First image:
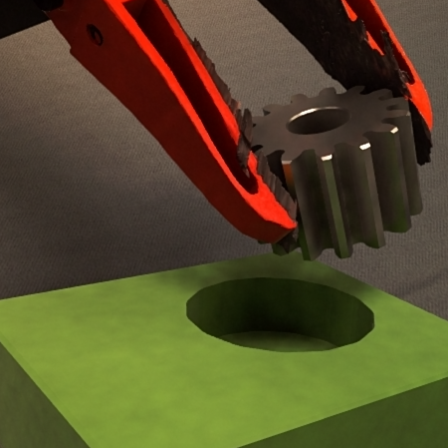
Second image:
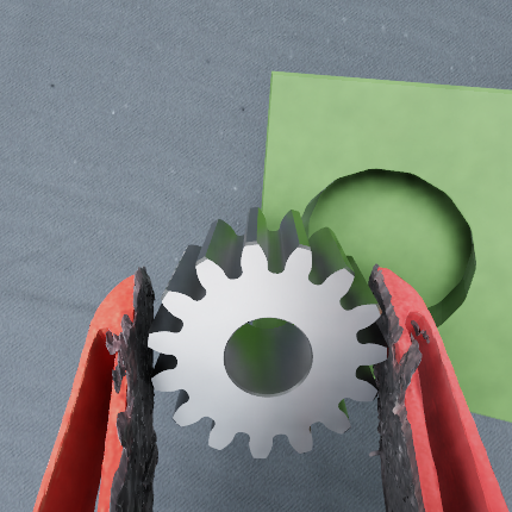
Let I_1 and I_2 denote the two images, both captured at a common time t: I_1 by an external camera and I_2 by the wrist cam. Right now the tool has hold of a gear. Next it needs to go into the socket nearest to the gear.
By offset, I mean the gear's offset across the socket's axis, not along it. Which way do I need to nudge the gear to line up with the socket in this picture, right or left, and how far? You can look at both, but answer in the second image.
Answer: Right, 22.6 mm
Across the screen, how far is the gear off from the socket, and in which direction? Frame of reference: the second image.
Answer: 22.6 mm to the left
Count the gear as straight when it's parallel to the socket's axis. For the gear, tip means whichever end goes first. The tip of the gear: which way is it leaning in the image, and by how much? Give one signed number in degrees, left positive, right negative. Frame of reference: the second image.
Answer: 19.9°
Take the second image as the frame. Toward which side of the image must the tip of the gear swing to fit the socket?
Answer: Right
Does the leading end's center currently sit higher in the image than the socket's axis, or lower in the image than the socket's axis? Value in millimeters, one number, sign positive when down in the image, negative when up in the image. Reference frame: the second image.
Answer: 5.7
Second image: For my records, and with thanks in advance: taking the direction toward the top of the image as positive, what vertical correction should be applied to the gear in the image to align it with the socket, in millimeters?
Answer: +5.7 mm
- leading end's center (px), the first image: x=336, y=214
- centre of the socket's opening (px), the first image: x=279, y=310
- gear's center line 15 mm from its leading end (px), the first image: x=326, y=160
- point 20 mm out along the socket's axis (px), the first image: x=285, y=228
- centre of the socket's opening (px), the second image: x=379, y=258
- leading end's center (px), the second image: x=267, y=297
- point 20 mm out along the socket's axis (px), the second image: x=368, y=288
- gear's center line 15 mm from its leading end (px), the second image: x=267, y=329
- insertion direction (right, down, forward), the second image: [0.30, -0.24, 0.92]
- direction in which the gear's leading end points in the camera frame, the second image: [-0.04, -0.26, 0.96]
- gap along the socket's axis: 18.6 mm
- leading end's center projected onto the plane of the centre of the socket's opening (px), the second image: x=290, y=270
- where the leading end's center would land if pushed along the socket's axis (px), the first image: x=330, y=284
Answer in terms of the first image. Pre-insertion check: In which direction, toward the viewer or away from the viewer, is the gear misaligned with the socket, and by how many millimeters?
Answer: Away from the viewer, 20.1 mm
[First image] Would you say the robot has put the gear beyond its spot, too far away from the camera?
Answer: Yes
